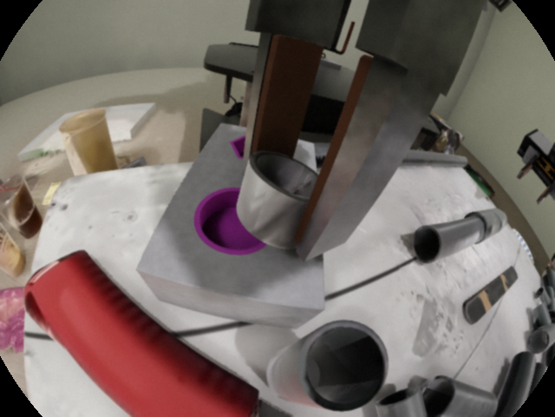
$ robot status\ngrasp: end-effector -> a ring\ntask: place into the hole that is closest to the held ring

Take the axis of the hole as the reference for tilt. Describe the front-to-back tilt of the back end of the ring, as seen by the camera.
Leaning away from the camera
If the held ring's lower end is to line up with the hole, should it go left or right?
Left
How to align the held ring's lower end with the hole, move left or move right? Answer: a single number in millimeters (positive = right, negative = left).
-13
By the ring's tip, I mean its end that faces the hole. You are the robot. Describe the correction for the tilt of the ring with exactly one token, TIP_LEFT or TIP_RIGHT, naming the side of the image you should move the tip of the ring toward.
TIP_RIGHT
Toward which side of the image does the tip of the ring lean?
Left
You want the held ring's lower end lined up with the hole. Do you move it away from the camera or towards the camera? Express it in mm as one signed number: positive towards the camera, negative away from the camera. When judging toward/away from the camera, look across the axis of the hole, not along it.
-8
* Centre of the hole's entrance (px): [236, 217]
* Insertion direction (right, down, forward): [-0.22, 0.67, 0.71]
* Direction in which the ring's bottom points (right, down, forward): [-0.36, 0.75, 0.56]
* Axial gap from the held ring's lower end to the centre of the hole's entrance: 13 mm
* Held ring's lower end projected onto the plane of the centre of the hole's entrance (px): [266, 239]
